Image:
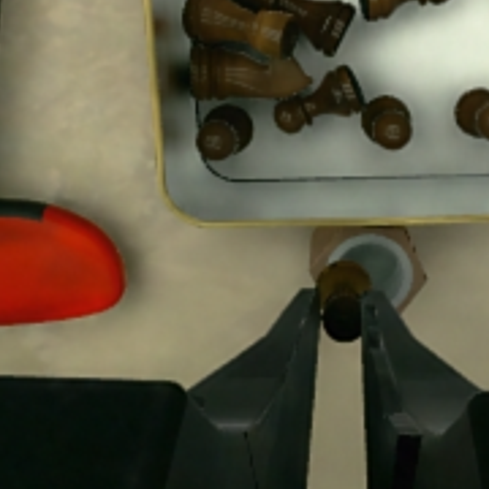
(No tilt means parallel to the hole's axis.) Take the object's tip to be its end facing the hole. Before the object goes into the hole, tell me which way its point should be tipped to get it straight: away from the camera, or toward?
Toward

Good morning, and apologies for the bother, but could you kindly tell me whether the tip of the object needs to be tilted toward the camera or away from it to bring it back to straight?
Toward

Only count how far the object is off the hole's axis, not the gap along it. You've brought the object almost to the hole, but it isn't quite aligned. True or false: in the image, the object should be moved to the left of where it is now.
False

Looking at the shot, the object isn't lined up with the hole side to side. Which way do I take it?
Right
